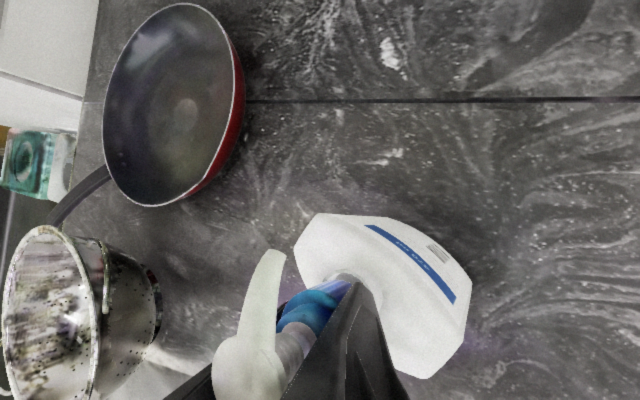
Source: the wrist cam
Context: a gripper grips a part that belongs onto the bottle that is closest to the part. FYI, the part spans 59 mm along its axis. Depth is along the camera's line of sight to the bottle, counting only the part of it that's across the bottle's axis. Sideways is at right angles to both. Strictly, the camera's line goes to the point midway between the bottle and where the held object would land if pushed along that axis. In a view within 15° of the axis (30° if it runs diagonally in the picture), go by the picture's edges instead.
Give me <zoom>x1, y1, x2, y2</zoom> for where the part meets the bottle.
<zoom>170, 160, 410, 400</zoom>
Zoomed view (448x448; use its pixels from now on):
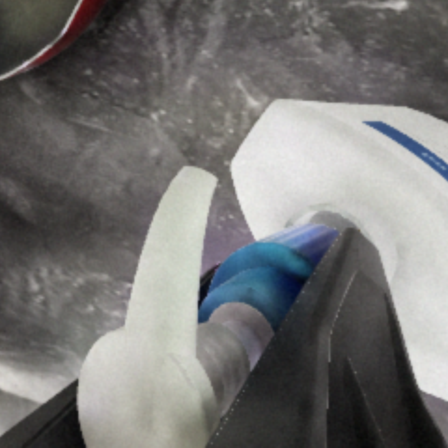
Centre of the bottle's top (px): [325, 261]
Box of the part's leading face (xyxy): [256, 222, 380, 362]
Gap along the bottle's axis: 7.4 mm
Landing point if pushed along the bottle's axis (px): [328, 283]
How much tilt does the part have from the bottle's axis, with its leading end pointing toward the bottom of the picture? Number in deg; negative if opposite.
-1
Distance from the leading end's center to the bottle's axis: 5.0 mm
